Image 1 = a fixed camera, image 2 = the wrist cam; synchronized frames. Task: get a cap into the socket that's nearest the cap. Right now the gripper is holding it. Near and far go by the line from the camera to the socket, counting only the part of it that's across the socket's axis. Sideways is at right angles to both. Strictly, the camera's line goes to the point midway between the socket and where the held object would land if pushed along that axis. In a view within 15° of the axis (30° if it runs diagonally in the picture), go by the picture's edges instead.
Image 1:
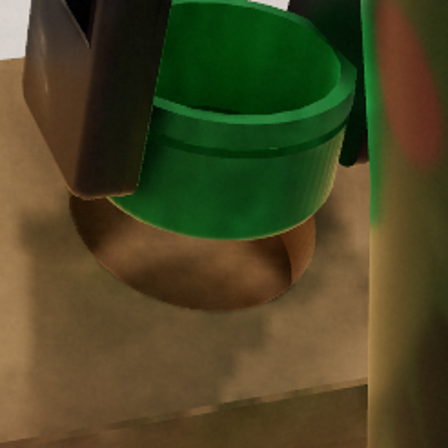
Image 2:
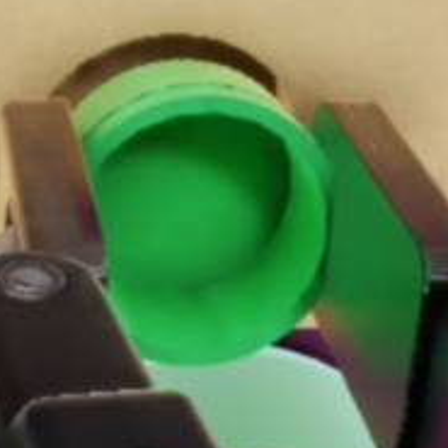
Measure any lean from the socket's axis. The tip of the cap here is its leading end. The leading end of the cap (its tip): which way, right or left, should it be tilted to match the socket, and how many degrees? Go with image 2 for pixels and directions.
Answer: Right, 4°
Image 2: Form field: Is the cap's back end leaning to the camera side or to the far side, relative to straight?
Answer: The back end leans 16° to the camera side.
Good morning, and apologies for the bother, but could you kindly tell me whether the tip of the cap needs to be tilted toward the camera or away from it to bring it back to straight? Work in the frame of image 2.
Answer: Toward
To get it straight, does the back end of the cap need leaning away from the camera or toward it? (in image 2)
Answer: Away from the camera
